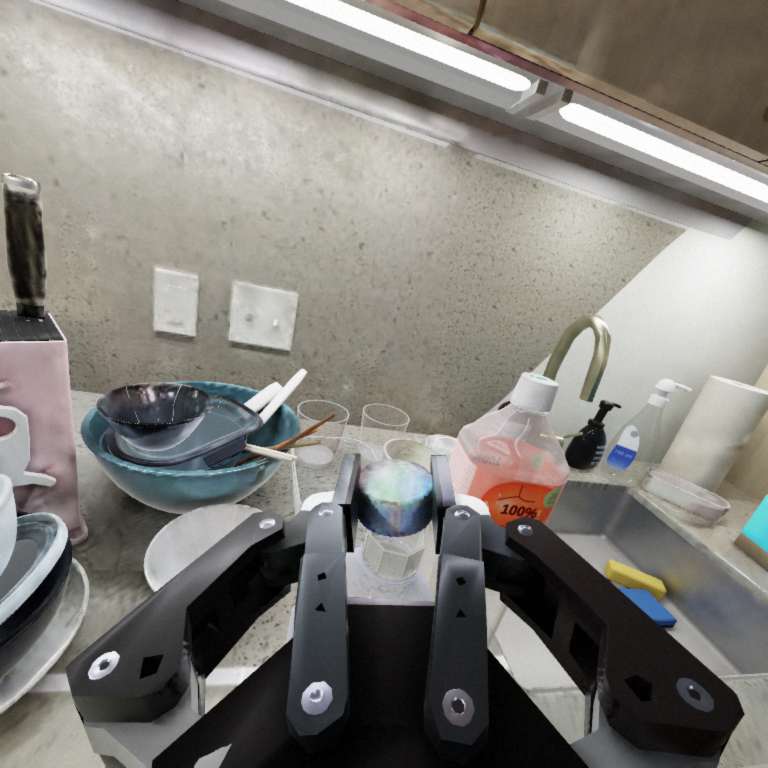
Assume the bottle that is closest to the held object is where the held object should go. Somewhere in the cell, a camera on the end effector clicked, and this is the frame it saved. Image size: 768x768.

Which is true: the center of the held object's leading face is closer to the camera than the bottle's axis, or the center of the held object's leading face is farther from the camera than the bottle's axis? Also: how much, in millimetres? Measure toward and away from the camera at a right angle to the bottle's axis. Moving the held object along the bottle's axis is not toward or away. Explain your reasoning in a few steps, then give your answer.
Lower end at [394, 509], bottle at [396, 532]
Gap along the axis ≈ 15.4 mm
Pushed straight on, it lands at [386, 537]
Its miss has a component of 8.1 px closer to the camera
Scale that way ≈ 1.52 px/mm
Offset = 8.1 / 1.52 = 5.3 mm
Answer: 5.3 mm closer
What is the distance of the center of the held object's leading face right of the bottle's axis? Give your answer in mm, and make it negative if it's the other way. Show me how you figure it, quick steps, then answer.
Lower end at [394, 509], bottle at [396, 532]
Gap along the axis ≈ 15.4 mm
Pushed straight on, it lands at [386, 537]
Its miss has a component of 8.5 px left
Scale that way ≈ 2.21 px/mm
Offset = 8.5 / 2.21 = 3.8 mm
Answer: -3.8
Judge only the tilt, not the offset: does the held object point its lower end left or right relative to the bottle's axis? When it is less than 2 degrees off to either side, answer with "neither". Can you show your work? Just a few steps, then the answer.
Lower end at [394, 509]
10 mm back along its center line: [395, 490]
If it were straight, that would be at [400, 491]
The difference has a component of 5.1 px left
At about 2.35 px/mm, that's 5.1 / 2.35 = 2.2 mm
Its tail end leans asin(2.2 / 10) = 13° that way, so its lower end points right
Answer: Right
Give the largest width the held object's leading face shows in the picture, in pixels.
77
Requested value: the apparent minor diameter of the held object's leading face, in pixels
51
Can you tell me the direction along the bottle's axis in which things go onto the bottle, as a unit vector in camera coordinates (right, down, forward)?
[-0.23, 0.92, 0.33]
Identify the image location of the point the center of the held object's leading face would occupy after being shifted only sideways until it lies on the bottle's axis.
[405, 505]
